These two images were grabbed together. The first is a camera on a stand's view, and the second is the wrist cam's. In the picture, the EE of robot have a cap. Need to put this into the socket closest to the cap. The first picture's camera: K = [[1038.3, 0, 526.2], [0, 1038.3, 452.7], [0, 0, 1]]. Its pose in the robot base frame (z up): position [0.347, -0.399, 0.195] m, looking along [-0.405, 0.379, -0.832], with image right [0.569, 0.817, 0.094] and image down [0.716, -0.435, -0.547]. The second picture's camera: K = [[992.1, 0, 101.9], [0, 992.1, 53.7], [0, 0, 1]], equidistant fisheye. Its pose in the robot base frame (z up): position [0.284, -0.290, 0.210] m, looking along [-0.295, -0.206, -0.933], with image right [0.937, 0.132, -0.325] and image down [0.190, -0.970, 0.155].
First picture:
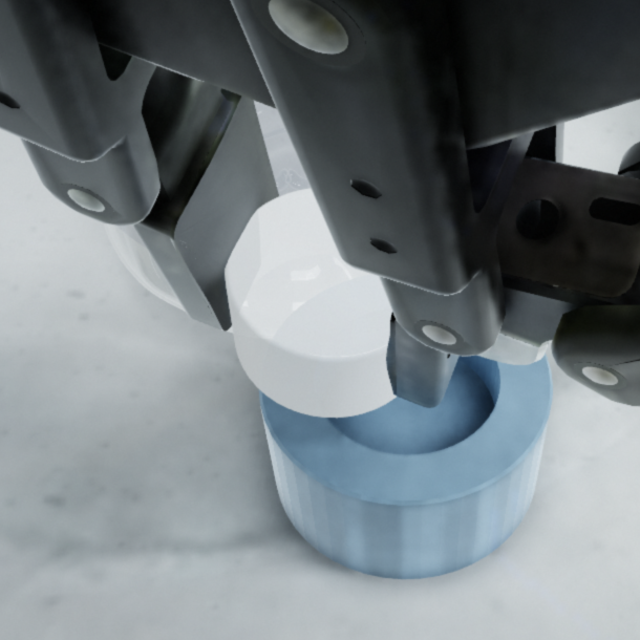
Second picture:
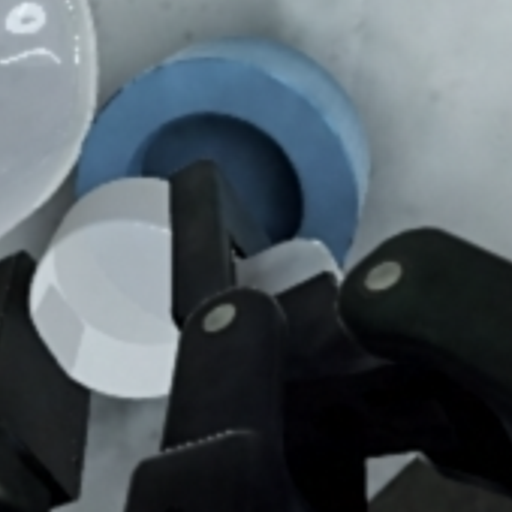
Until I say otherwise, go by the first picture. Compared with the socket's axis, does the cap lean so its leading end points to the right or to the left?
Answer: left
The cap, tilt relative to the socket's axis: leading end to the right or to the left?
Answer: left
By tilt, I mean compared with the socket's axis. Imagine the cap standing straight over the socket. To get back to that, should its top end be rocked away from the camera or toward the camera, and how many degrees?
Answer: Away from the camera, 9.3 degrees.
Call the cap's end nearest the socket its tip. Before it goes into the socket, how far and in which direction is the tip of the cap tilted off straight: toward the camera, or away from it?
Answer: 9.3° away from the camera
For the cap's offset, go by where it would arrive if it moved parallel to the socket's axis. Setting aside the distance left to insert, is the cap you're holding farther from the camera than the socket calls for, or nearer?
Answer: Farther
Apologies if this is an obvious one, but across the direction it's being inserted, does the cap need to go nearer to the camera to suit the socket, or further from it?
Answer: nearer
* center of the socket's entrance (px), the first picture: (408, 377)
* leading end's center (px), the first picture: (331, 332)
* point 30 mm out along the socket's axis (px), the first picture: (407, 247)
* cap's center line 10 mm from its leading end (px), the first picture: (332, 298)
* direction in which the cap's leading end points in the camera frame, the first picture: [-0.17, 0.41, 0.90]
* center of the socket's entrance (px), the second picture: (211, 203)
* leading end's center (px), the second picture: (144, 264)
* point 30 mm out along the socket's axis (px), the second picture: (162, 267)
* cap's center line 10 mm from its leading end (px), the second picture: (135, 290)
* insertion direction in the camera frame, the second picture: [0.33, -0.15, 0.93]
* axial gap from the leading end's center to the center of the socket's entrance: 0.9 cm
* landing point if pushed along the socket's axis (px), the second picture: (160, 244)
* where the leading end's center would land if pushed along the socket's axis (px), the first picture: (335, 369)
